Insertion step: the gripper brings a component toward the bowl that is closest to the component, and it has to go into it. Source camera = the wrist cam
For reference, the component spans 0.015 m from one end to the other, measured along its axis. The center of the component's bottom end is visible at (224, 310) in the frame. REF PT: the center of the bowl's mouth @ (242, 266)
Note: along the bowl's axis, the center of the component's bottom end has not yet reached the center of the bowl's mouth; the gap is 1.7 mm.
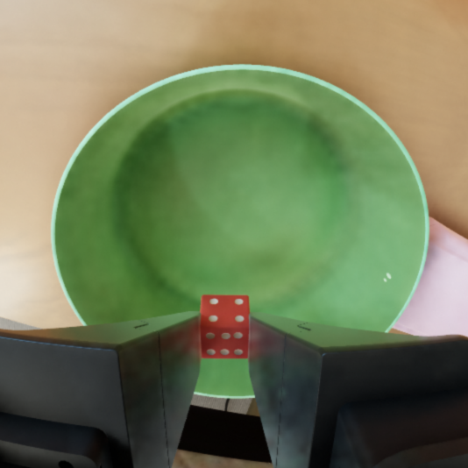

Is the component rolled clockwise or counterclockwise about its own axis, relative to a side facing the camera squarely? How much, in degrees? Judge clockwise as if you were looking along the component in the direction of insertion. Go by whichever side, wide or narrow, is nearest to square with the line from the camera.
Counterclockwise, 1 degree
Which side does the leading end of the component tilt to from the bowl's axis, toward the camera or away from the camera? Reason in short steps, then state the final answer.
If it were straight, the component would be seen about 38° from end-on
It's seen about 43° from end-on
Its rear end leans 43 - 38 = 5° away from the camera, so its leading end points toward the camera
So: Toward
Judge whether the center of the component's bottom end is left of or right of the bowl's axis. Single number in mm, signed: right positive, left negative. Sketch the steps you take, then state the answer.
Leading end at (224, 310), bowl at (242, 266)
Gap along the axis ≈ 1.7 mm
Pushed straight in, it lands at (224, 307)
Its miss has a component of 18.8 px left
Scale that way ≈ 3.21 px/mm
Offset = 18.8 / 3.21 = 5.9 mm
So: -5.9
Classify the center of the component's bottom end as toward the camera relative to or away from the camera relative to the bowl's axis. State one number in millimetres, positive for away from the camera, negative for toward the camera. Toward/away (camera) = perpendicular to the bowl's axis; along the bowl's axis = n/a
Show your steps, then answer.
Leading end at (224, 310), bowl at (242, 266)
Gap along the axis ≈ 1.7 mm
Pushed straight in, it lands at (224, 307)
Its miss has a component of 39.9 px away from the camera
Scale that way ≈ 2.62 px/mm
Offset = 39.9 / 2.62 = 15.2 mm
So: 15.2
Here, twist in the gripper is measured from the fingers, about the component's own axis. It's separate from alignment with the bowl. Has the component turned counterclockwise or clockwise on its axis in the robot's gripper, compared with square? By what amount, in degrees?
0 degrees
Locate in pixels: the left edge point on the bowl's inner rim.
(58, 268)
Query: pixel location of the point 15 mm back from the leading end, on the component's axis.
(224, 345)
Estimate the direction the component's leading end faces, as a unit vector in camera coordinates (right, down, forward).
[-0.02, -0.44, 0.90]
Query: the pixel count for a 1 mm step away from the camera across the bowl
2.8
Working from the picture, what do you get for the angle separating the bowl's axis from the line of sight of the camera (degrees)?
32 degrees
